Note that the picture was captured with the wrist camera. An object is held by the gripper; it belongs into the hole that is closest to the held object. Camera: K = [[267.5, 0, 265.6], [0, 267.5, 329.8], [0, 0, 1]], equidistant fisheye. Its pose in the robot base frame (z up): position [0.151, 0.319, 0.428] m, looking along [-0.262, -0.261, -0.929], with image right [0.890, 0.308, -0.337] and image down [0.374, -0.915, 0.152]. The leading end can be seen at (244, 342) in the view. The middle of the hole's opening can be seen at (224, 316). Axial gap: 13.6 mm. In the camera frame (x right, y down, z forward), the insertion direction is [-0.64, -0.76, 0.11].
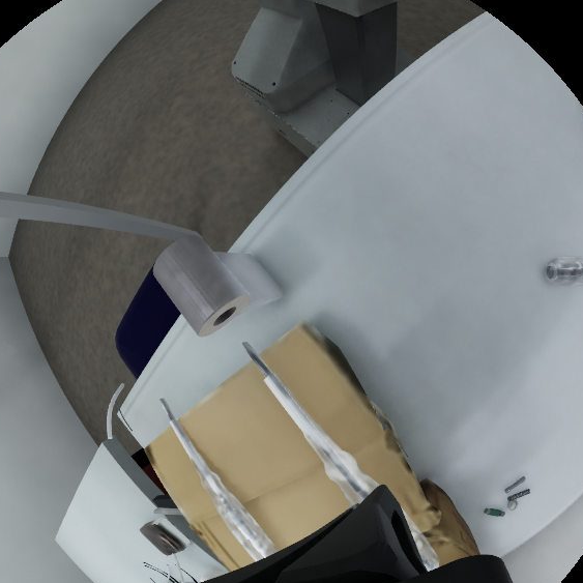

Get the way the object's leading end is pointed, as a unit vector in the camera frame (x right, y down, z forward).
[-0.60, -0.77, 0.23]
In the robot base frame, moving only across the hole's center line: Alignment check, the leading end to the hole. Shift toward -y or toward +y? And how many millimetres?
+y, 0.3 mm
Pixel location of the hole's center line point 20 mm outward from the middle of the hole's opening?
(255, 354)
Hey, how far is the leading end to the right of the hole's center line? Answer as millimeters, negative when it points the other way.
-0.5
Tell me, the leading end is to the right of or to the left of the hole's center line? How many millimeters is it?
Left, 0.5 mm
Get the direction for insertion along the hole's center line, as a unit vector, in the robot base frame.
[-0.88, 0.47, 0.00]
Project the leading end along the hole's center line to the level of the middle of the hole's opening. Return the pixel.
(223, 317)
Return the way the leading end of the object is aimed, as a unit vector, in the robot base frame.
[-0.88, 0.46, -0.13]
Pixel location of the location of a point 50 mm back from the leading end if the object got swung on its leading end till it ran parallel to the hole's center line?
(322, 435)
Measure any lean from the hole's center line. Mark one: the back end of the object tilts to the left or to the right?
left
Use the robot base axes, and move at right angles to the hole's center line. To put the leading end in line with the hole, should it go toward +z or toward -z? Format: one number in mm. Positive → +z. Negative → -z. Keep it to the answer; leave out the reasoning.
-0.3
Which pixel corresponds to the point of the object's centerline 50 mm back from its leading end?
(320, 441)
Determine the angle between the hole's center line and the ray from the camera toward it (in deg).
76 deg
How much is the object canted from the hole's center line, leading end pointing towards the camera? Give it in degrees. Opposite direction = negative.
-7
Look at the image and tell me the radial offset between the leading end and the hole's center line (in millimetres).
0.5 mm
